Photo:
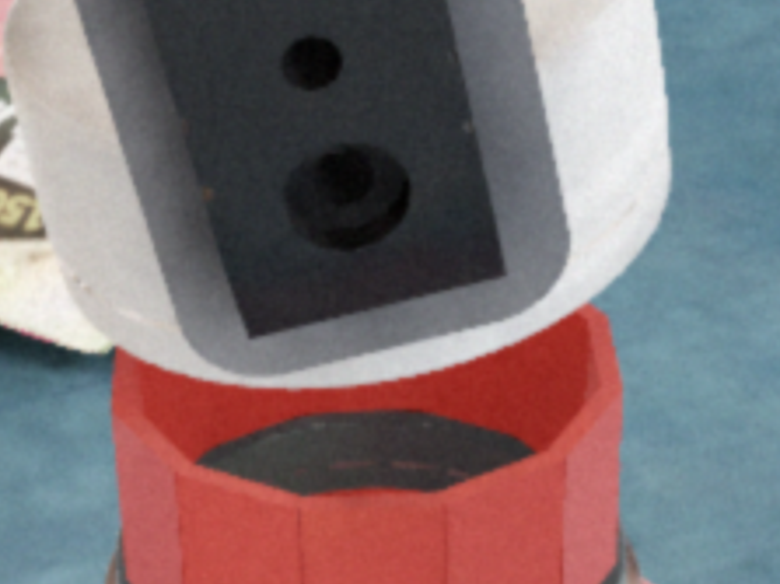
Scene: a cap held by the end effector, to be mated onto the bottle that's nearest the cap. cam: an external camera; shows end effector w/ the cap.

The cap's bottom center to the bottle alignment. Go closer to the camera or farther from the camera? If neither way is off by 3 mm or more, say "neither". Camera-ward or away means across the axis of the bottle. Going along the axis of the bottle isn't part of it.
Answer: neither
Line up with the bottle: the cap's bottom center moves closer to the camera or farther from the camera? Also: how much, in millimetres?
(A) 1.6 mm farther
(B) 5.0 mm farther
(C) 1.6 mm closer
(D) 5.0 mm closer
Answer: C
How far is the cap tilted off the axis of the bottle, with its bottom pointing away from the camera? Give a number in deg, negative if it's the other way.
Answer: 4
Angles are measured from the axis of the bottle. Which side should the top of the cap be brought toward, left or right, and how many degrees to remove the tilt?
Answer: Right, 7°
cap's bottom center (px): [359, 203]
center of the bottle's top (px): [362, 362]
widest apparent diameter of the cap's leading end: 616 px
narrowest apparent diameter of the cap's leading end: 333 px
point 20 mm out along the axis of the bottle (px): [354, 96]
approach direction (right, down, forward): [0.07, 0.83, 0.56]
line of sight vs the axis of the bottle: 57°
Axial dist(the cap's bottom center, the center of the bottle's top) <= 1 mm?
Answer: no
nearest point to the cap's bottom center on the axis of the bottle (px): [358, 216]
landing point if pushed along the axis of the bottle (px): [363, 349]
